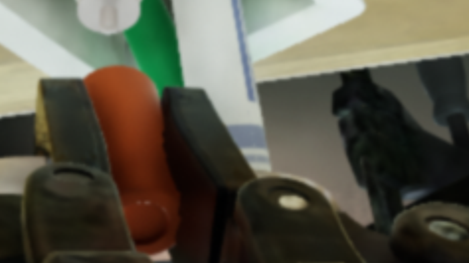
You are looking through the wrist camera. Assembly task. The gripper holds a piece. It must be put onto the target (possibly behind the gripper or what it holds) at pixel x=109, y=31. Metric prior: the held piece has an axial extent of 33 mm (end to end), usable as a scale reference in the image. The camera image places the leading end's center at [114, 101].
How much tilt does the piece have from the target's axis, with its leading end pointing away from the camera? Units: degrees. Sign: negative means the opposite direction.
21

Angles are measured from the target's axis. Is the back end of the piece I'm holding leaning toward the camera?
Yes.

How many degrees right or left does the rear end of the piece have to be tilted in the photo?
5° left.

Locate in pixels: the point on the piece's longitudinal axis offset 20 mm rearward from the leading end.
[129, 171]

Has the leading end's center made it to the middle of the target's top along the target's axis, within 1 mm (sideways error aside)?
No

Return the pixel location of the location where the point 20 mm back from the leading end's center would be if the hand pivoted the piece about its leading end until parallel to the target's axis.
[119, 199]

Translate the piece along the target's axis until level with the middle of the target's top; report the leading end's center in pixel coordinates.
[110, 32]
